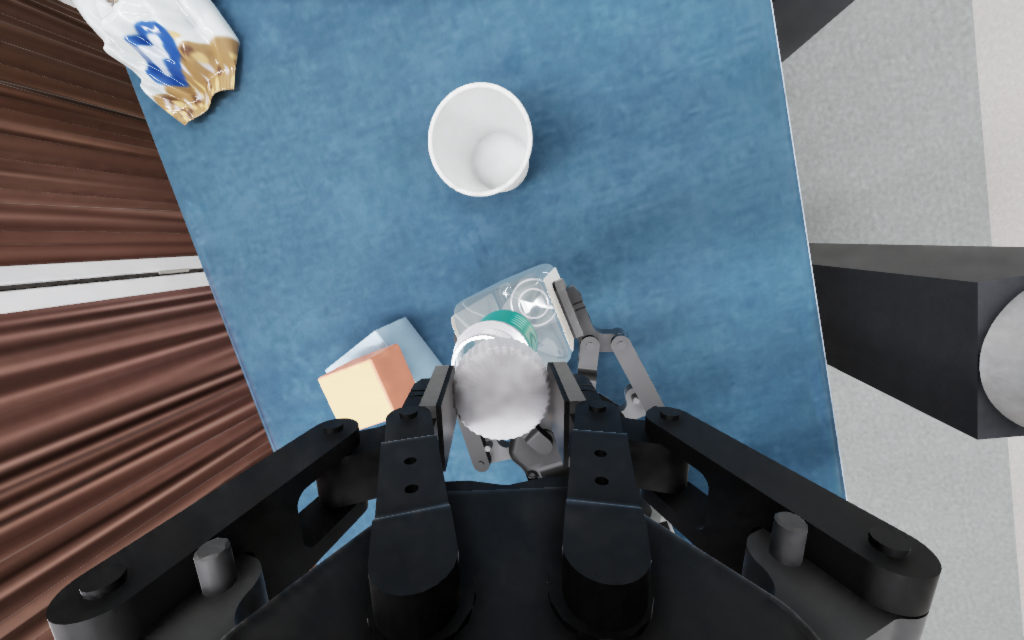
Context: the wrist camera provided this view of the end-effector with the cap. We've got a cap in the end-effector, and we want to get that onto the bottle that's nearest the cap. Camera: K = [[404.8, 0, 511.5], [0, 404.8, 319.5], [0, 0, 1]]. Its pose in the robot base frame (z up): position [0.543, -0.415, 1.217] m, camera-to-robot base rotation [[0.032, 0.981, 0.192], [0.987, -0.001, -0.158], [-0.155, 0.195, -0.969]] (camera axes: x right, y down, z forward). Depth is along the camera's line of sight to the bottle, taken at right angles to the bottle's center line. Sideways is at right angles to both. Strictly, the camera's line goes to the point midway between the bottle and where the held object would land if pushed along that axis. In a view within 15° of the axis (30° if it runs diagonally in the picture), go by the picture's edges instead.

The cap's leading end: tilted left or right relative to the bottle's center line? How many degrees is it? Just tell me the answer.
left, 10°
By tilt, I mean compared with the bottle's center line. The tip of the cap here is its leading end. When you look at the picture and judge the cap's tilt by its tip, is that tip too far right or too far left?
The tip is too far left.
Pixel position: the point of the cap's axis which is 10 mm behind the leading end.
[501, 391]
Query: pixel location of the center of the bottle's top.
[484, 369]
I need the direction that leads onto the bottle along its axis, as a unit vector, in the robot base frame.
[0.00, 0.00, -1.00]
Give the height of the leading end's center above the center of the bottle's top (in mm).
15 mm
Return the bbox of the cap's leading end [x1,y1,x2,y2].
[454, 336, 547, 425]
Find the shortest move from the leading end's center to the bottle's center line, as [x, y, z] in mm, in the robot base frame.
[0.0, -9.9, 0.0]
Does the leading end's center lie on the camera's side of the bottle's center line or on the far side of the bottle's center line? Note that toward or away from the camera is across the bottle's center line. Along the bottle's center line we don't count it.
camera's side
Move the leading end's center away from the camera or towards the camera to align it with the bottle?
away
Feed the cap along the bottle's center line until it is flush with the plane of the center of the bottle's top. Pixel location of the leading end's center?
[507, 370]
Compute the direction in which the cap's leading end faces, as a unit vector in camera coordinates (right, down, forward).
[-0.03, -0.20, 0.98]
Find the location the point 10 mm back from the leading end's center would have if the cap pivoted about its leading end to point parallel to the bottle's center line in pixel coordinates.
[496, 391]
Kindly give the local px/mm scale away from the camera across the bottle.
2.2
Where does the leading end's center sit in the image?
[501, 381]
